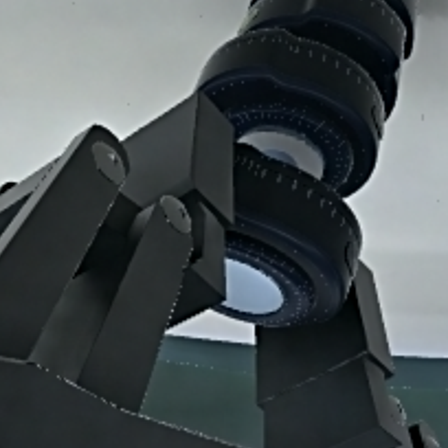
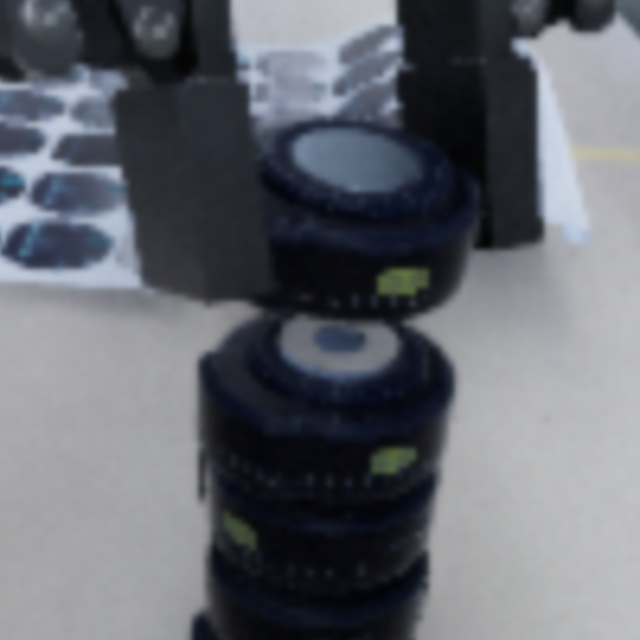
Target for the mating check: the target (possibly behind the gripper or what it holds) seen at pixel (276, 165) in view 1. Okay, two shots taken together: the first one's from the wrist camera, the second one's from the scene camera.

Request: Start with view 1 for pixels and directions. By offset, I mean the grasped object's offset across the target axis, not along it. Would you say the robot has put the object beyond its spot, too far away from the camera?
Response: No

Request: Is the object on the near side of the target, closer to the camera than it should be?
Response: Yes

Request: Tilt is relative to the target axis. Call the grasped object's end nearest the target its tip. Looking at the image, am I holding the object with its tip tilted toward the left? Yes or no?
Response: No

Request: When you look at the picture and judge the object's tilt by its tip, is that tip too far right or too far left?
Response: The tip is too far right.

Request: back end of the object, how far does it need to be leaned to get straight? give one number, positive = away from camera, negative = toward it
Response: -4°
